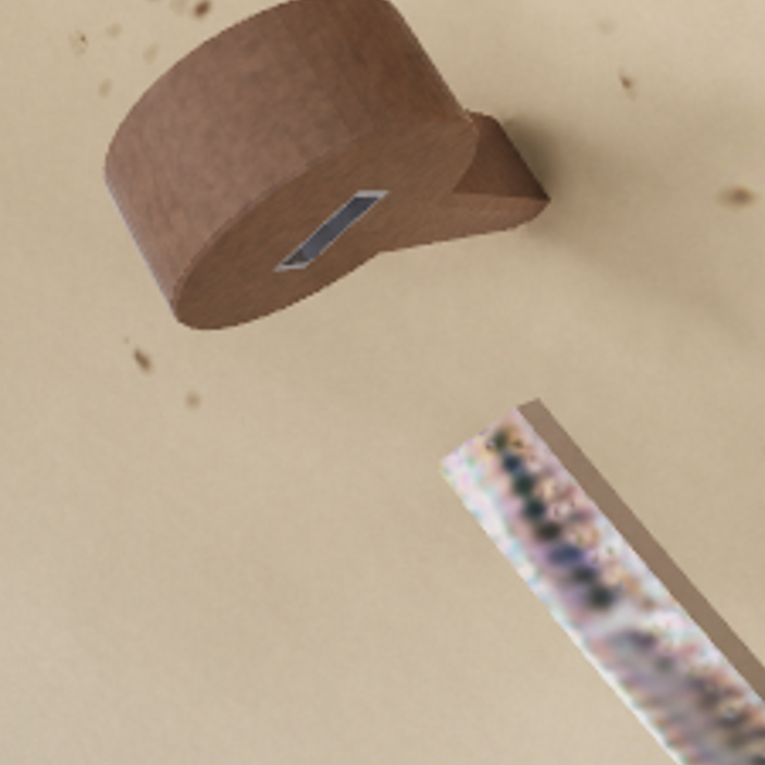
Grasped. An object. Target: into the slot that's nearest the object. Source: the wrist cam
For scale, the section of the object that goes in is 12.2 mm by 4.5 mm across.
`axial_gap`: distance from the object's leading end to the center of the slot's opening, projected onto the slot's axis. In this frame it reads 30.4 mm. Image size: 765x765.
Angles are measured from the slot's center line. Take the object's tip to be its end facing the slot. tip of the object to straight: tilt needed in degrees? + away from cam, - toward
-4°

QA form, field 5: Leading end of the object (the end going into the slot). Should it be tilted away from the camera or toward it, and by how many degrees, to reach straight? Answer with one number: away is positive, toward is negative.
-4°

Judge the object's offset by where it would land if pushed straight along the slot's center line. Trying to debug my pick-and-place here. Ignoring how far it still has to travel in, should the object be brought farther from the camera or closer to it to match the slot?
Farther

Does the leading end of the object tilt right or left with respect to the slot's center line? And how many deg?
4° left
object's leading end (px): (480, 425)
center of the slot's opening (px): (330, 231)
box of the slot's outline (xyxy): [279, 196, 381, 266]
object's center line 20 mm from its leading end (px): (605, 583)
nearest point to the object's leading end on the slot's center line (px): (466, 446)
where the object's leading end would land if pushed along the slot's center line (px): (325, 180)
